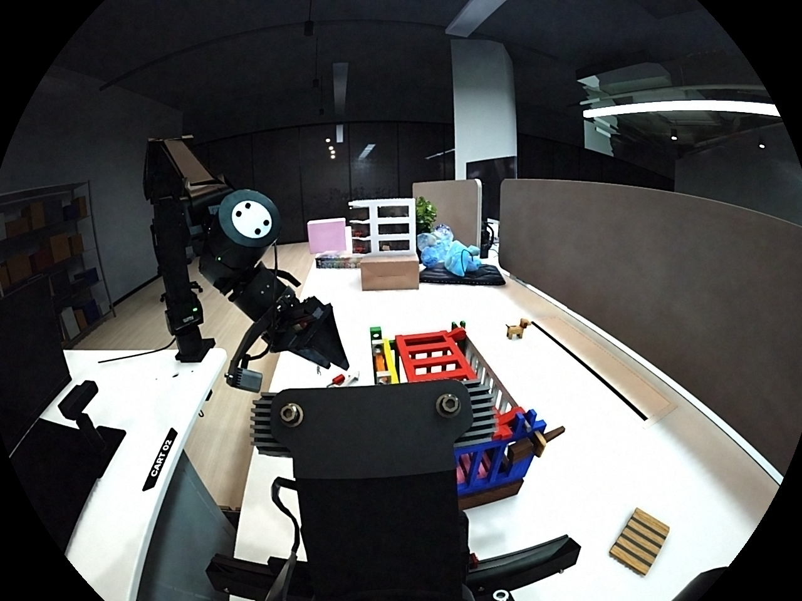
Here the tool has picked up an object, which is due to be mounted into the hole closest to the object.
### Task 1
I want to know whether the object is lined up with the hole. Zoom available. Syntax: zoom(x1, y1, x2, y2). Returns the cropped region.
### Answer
zoom(320, 330, 420, 430)
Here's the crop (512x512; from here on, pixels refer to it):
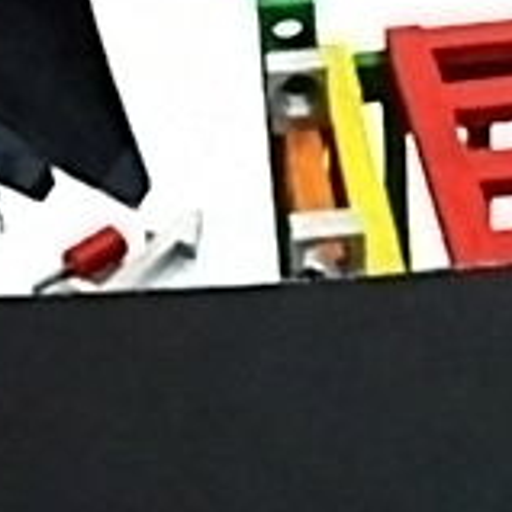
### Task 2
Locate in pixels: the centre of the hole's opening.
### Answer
(331, 263)
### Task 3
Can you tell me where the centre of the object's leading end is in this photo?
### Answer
(311, 257)
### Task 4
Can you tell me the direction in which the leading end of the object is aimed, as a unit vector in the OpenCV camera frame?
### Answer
[-0.08, -0.45, 0.89]
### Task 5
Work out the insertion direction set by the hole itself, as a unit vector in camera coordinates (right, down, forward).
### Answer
[-0.16, -0.36, 0.92]
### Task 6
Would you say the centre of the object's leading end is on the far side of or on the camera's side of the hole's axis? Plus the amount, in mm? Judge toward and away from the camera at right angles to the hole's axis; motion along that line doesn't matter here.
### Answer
camera's side, 5.0 mm
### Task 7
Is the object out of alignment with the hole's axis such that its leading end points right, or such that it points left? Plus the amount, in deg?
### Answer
Can't tell exactly from this view: somewhere between 18° left and 13° right. A closer look or another angle would help.
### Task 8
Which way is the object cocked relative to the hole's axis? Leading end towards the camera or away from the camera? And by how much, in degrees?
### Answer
Hard to tell from this view: somewhere between 19° towards and 12° away. A closer look or another angle would help.
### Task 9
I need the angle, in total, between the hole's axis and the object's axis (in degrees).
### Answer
7°
